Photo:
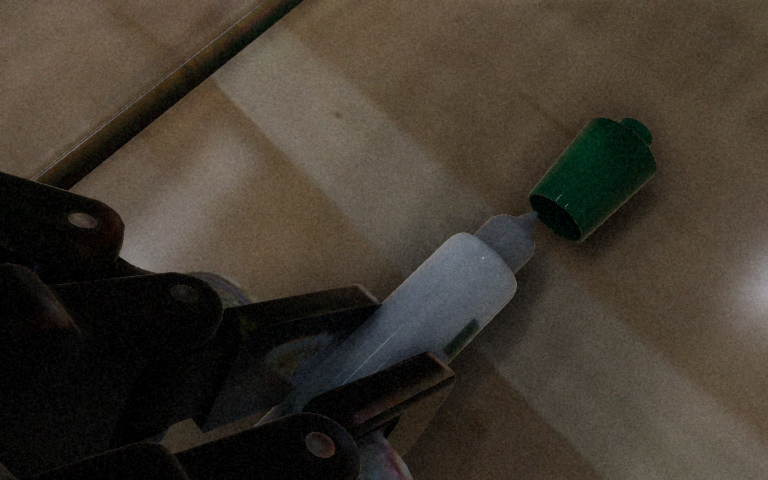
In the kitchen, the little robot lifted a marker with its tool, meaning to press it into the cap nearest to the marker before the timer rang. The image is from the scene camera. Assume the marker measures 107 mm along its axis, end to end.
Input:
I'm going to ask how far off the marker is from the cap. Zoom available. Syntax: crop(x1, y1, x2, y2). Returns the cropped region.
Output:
crop(340, 70, 630, 360)
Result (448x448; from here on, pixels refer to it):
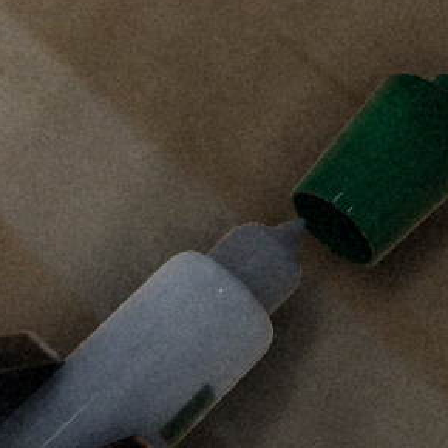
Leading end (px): [303, 220]
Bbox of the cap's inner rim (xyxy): [293, 192, 372, 263]
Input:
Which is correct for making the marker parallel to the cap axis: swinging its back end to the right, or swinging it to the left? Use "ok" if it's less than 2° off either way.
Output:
ok
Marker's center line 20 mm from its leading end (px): [202, 319]
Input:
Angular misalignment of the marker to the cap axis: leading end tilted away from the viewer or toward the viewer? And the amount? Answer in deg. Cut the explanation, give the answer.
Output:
3.9° away
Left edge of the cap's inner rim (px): [294, 194]
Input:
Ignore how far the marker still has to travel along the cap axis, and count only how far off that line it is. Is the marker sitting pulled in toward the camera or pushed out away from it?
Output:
Pulled in toward the camera, 2 mm.
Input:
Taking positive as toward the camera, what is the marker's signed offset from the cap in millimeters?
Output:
+2 mm
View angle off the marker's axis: 66.2°
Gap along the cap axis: 3 mm
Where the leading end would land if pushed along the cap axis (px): [315, 207]
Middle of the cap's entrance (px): [332, 228]
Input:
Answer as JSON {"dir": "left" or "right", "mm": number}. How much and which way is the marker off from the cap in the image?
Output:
{"dir": "left", "mm": 4}
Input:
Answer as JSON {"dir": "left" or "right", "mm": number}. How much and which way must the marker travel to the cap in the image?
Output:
{"dir": "right", "mm": 4}
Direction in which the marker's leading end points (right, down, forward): [0.71, -0.67, 0.21]
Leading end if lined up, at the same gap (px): [319, 241]
